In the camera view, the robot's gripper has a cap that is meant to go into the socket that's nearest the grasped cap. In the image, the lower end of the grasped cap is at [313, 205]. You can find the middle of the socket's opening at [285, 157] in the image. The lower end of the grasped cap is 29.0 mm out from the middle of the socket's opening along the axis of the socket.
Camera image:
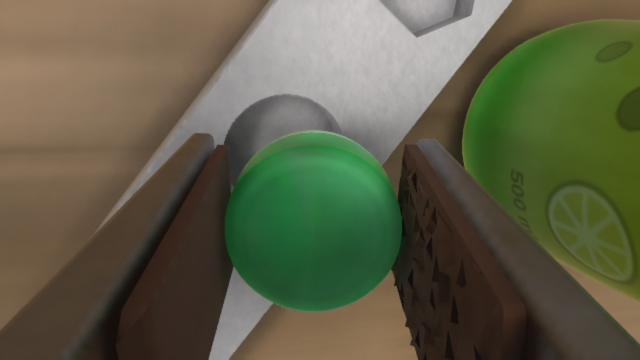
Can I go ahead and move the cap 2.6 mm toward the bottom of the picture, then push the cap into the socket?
No. That move goes the wrong way. Swing the cap's rear end 14° to the right, pivoting on its leading end. Move the cap 2.6 mm toward the top of the picture. Then guide it straight in.
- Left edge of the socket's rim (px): [222, 161]
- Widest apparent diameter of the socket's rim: 126 px
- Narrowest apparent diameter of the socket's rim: 120 px
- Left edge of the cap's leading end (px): [236, 205]
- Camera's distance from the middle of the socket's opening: 12.1 cm
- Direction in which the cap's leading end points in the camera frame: [-0.01, -0.28, 0.96]
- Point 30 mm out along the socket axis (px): [314, 193]
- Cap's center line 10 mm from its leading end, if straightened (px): [327, 223]
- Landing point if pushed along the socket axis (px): [285, 168]
